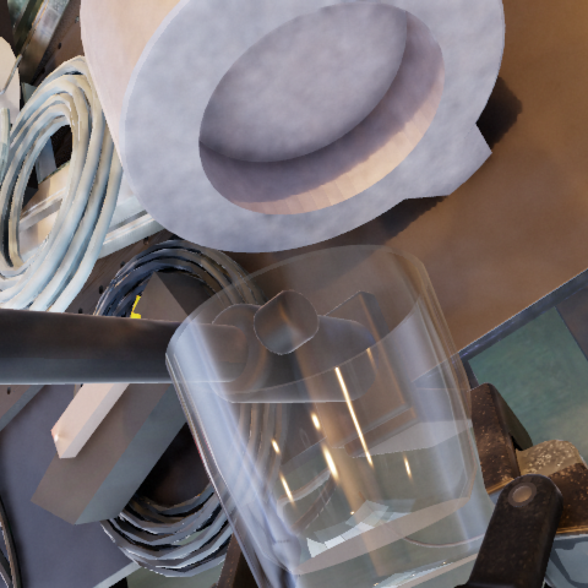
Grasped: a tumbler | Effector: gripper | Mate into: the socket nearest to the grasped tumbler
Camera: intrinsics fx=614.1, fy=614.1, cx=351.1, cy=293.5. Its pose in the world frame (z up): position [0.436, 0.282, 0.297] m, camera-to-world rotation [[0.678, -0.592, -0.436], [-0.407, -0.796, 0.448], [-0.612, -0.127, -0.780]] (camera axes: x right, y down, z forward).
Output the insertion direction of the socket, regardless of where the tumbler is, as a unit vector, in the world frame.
[0.00, 1.00, 0.00]
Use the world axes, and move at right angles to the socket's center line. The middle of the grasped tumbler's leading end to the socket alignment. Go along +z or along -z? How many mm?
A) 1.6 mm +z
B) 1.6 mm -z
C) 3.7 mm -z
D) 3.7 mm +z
C
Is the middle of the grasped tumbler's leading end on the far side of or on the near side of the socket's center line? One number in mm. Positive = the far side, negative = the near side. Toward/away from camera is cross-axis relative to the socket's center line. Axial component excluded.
+14.5
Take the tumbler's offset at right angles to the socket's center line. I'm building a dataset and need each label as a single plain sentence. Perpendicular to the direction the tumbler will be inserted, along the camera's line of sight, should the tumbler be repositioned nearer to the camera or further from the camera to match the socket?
It should be repositioned nearer to the camera.
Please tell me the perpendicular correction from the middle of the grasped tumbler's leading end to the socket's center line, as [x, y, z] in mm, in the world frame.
[36.2, 0.0, -3.7]
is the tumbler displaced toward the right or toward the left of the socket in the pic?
toward the left
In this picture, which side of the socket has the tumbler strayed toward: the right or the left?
It has strayed toward the left.
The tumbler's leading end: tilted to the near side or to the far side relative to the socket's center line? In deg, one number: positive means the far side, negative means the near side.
0.0
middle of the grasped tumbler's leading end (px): (303, 329)
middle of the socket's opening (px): (327, 124)
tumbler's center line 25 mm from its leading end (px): (333, 408)
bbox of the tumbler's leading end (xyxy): [165, 244, 427, 394]
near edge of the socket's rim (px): (289, 20)
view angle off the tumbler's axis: 64.7 degrees
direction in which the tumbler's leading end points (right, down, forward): [-0.36, -0.82, 0.45]
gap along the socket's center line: 49.9 mm
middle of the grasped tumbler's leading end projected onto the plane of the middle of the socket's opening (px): (245, 201)
